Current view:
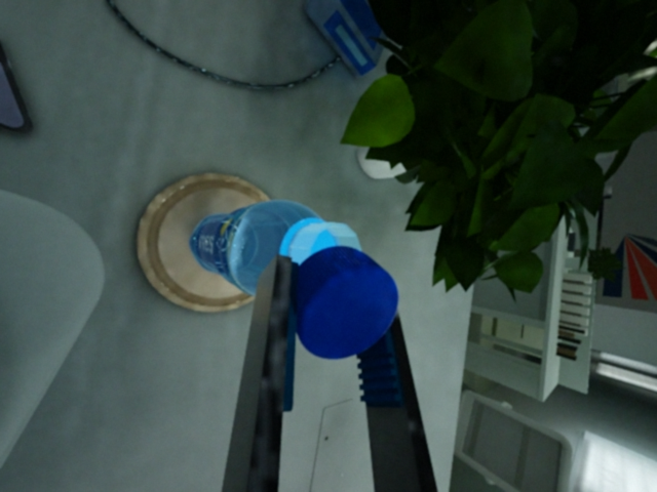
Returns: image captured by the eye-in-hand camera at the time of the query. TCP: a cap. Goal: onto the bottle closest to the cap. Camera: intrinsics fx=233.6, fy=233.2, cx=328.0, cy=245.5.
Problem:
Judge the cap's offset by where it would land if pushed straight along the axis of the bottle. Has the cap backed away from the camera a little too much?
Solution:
No

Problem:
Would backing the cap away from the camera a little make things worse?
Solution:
No

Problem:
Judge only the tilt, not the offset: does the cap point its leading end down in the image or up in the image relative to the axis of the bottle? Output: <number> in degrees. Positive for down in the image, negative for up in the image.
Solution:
-22

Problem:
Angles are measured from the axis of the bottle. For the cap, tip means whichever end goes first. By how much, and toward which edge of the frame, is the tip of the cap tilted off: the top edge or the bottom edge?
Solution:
22° toward the top edge

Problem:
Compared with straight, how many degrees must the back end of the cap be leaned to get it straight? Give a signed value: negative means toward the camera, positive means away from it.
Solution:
+11°

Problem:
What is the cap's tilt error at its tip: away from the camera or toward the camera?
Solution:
The tip is off by 11° away from the camera.
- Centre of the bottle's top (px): (336, 258)
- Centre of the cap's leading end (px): (332, 288)
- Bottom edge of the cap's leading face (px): (315, 326)
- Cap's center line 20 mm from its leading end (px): (353, 317)
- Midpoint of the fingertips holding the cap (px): (328, 282)
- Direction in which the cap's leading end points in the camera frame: [-0.37, -0.37, 0.85]
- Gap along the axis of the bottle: 9.8 mm
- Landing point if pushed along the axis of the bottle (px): (318, 284)
